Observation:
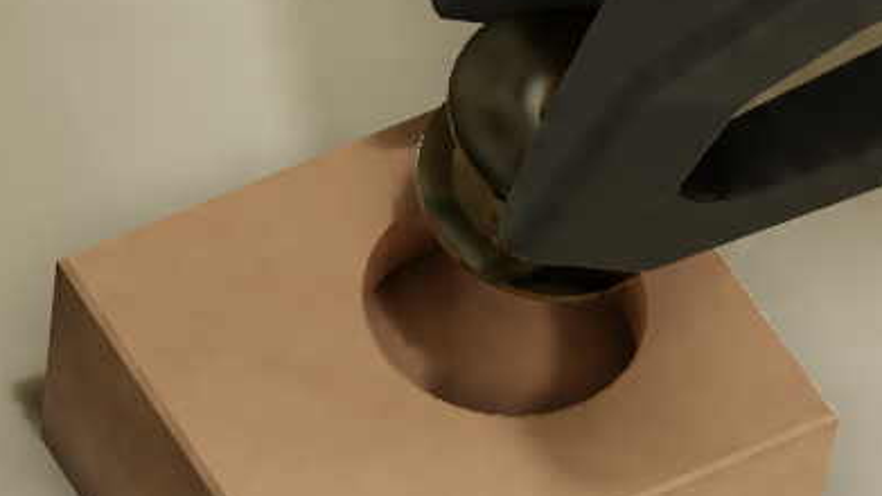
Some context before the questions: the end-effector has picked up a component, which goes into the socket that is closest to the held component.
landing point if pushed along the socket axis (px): [530, 260]

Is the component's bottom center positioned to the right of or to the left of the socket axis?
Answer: right

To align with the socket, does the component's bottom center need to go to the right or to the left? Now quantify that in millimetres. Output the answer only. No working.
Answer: 1 mm left
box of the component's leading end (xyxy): [415, 77, 668, 302]

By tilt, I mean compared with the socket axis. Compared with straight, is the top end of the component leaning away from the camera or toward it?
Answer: Toward

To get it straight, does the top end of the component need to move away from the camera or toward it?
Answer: Away
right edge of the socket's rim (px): [647, 323]
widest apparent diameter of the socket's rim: 288 px
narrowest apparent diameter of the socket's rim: 227 px
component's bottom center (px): [542, 189]

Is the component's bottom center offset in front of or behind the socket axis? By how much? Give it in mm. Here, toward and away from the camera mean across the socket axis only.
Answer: 4 mm behind

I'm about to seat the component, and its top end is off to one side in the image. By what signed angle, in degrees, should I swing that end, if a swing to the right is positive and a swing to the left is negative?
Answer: -9°

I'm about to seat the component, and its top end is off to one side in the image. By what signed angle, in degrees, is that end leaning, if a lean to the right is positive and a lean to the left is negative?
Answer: 9°
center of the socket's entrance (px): [504, 299]
